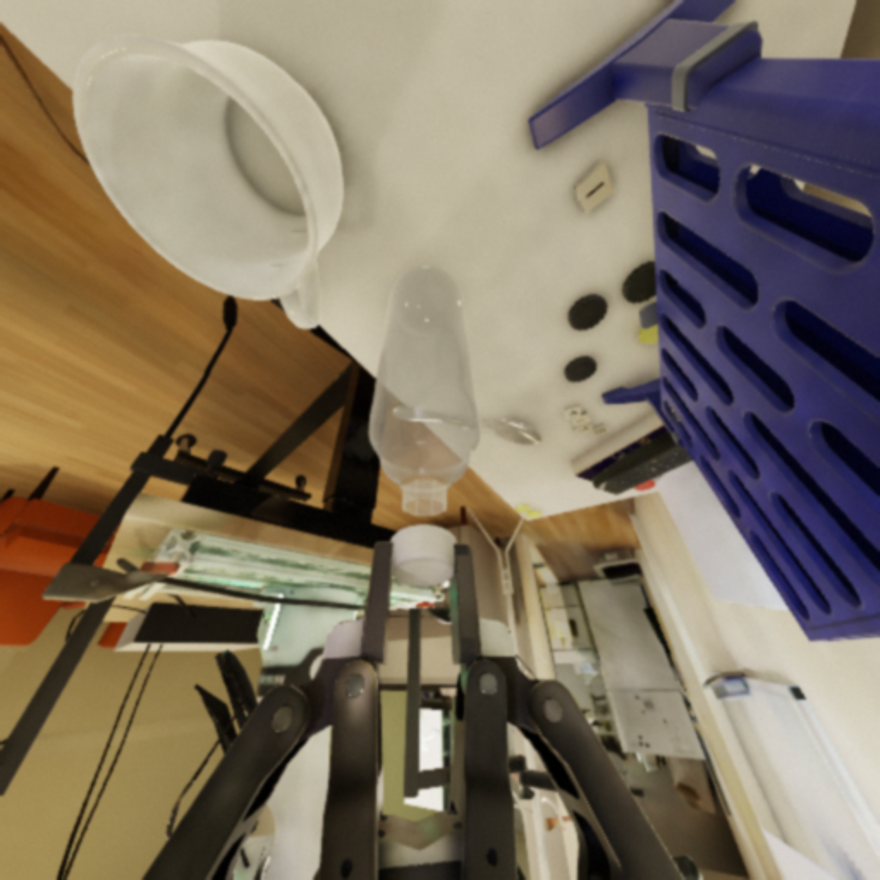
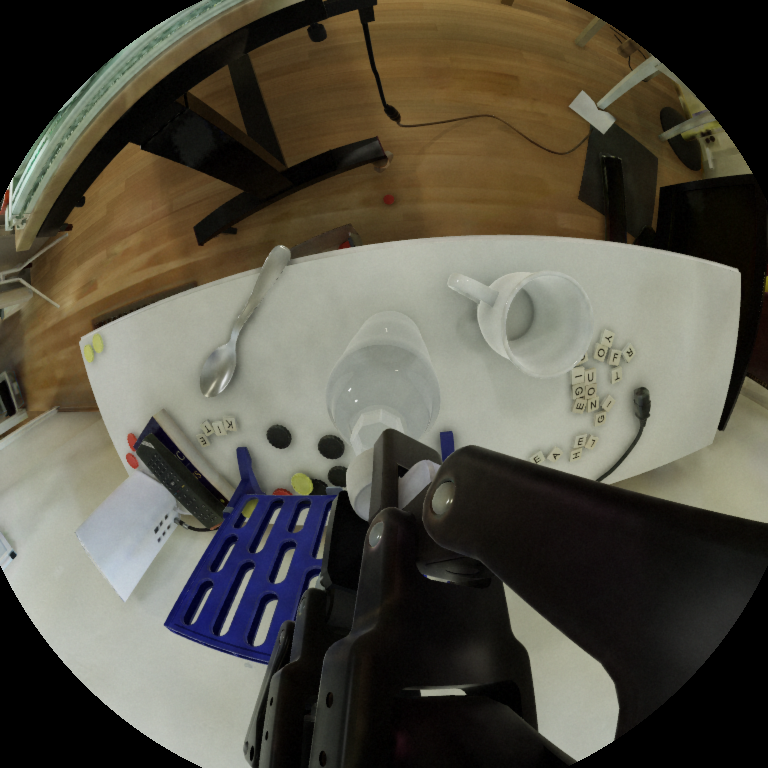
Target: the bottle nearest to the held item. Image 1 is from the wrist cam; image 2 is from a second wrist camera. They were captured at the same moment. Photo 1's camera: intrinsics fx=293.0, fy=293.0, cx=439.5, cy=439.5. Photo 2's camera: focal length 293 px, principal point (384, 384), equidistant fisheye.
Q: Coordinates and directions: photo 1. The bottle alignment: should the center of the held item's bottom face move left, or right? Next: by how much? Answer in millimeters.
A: 0 mm
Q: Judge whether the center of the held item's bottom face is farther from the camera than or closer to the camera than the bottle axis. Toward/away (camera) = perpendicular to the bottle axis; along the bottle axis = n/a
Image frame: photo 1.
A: closer
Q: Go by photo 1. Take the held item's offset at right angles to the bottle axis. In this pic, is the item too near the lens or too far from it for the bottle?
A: Too near
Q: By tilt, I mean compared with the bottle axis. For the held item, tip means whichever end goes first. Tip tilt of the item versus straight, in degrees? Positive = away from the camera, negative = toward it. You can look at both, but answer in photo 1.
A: +13°
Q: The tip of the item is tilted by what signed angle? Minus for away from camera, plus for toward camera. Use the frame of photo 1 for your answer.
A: -13°
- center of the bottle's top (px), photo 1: (424, 507)
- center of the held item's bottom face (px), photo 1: (423, 543)
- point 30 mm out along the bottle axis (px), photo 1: (423, 574)
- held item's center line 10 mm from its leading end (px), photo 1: (423, 565)
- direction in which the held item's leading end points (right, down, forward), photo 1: [-0.03, -0.64, 0.76]
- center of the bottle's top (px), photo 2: (377, 443)
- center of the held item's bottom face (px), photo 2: (385, 475)
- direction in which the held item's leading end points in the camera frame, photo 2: [-0.15, -0.44, 0.89]
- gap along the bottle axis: 19 mm
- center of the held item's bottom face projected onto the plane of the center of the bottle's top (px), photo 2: (387, 447)
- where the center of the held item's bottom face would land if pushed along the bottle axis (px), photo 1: (424, 503)
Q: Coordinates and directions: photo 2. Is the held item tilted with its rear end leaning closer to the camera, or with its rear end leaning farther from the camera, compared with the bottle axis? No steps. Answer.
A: farther
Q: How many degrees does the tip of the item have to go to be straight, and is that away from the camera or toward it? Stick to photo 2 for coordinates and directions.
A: 5°, away from the camera
